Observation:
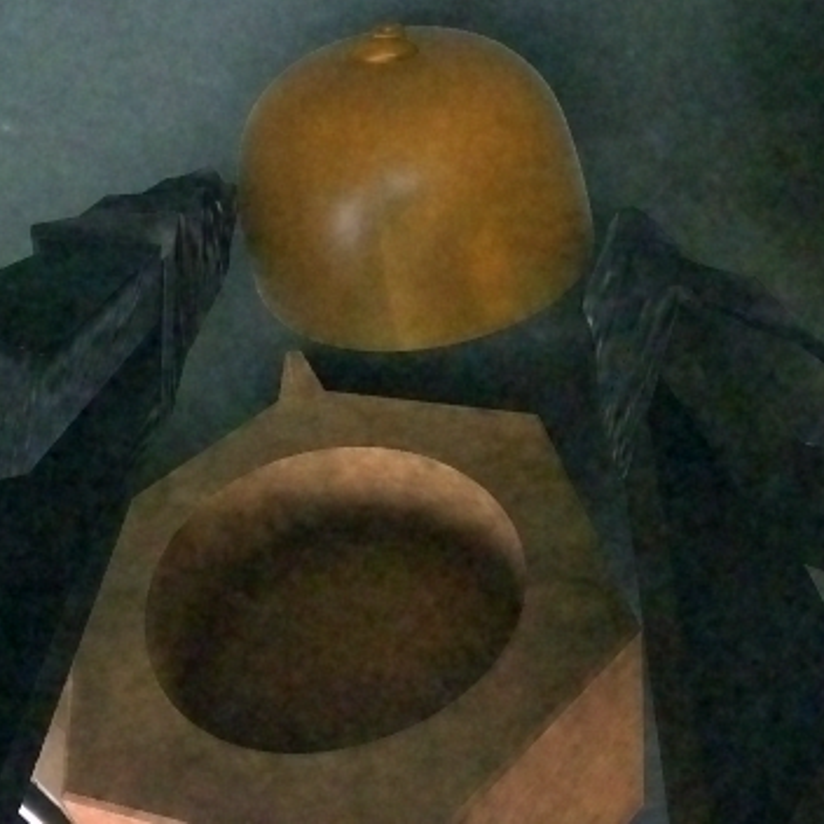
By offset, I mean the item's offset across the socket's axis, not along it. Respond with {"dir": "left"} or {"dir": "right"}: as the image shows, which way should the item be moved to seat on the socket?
{"dir": "left"}
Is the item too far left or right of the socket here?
right
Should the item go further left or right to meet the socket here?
left
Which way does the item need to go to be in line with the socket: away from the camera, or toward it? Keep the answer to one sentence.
It needs to go toward the camera.
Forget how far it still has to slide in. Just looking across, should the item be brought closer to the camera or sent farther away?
closer
